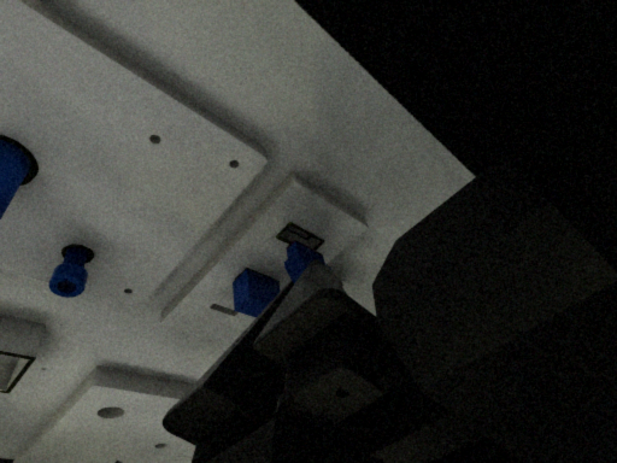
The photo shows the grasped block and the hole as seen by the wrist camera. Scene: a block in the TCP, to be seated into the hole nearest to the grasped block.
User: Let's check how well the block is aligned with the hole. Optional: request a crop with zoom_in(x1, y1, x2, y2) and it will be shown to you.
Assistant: zoom_in(240, 180, 370, 310)
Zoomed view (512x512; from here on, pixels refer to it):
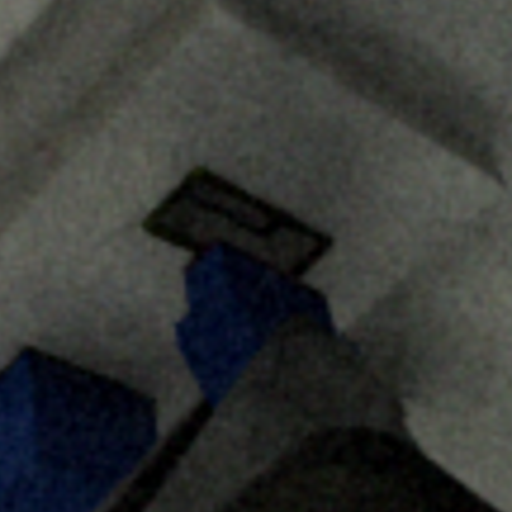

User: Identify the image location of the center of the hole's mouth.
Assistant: (240, 234)

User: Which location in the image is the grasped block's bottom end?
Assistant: (254, 281)

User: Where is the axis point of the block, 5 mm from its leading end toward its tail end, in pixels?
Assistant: (262, 311)

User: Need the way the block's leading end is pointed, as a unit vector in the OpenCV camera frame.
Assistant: [-0.18, -0.68, 0.71]

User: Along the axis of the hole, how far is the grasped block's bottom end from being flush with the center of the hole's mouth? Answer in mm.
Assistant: 6.1 mm

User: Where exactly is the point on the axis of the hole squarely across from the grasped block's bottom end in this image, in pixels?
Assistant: (249, 268)

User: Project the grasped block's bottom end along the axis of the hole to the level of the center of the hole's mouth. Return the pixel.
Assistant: (245, 247)

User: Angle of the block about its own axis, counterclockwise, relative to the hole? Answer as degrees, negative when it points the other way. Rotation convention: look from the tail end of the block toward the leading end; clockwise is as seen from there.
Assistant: -1

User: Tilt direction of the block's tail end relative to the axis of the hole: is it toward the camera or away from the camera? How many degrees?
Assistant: 0°

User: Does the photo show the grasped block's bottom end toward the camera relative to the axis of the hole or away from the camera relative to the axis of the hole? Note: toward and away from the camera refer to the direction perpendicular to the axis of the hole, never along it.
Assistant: Away
